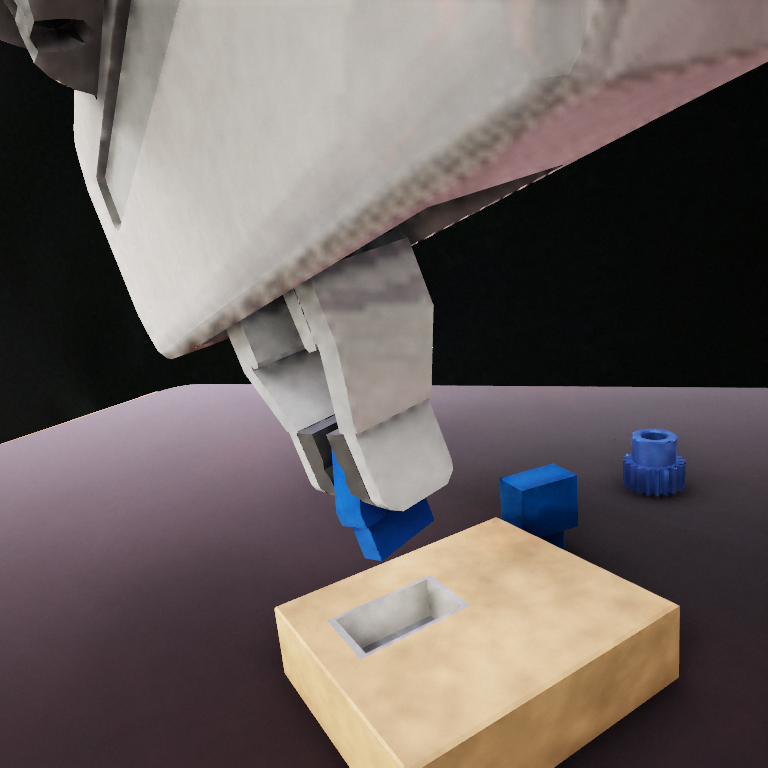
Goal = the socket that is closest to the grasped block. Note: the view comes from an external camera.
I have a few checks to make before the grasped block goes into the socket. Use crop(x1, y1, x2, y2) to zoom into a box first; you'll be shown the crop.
crop(330, 470, 560, 700)
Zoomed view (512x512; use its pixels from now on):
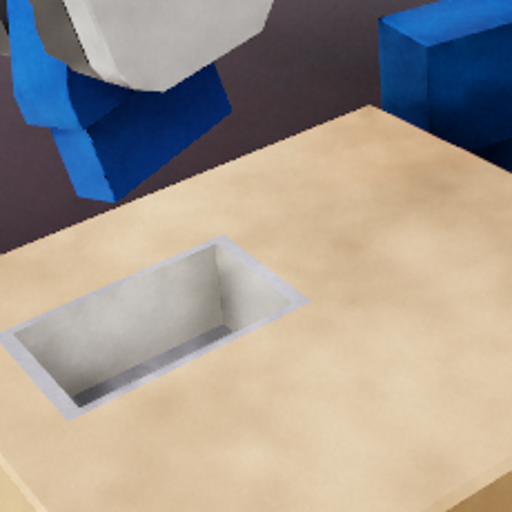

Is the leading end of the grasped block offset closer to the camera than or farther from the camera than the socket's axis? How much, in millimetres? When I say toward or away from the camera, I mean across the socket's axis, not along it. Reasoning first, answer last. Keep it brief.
Bottom at (157, 152), socket at (154, 318)
Gap along the axis ≈ 17.4 mm
Pushed straight in, it lands at (173, 305)
Its miss has a component of 10.9 px farther from the camera
Scale that way ≈ 5.71 px/mm
Offset = 10.9 / 5.71 = 1.9 mm
Answer: farther, 1.9 mm

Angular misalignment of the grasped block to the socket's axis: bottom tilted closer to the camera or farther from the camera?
closer

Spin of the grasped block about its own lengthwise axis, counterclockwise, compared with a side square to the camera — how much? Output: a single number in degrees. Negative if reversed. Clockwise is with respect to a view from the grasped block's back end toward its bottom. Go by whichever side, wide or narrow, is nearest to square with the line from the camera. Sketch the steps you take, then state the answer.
Across its bottom, its midline runs from (95, 200) to (214, 108)
Square to the camera, that would run from (75, 187) to (238, 118)
So it's rolled about 35° counterclockwise
Answer: 35

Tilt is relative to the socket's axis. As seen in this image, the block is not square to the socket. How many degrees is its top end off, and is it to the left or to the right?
15 degrees, to the left

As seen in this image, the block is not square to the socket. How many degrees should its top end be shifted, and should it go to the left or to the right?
15 degrees, to the right

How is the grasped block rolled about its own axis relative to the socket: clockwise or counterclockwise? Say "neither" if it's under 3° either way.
counterclockwise

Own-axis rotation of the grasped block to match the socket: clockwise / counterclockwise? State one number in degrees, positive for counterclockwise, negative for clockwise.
-12
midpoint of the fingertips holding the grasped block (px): (119, 54)
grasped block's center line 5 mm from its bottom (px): (139, 108)
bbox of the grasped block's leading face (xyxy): [76, 107, 234, 203]
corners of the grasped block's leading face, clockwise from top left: (76, 197), (193, 107), (234, 109), (116, 203)
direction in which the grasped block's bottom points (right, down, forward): [0.36, 0.92, 0.13]
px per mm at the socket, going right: 9.7
